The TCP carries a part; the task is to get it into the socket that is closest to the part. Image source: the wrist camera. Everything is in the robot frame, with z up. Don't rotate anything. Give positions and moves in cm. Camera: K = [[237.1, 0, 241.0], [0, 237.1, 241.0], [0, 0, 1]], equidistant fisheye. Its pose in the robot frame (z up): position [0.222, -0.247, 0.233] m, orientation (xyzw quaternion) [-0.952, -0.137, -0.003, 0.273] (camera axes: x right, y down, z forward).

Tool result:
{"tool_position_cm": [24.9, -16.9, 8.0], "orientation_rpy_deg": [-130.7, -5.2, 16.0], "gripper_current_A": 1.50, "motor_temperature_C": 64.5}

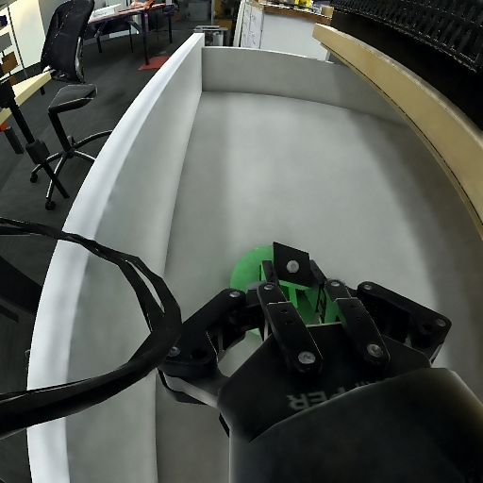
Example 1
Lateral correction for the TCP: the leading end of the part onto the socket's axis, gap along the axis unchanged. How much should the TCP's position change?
[-0.3, -1.2, 0.0]
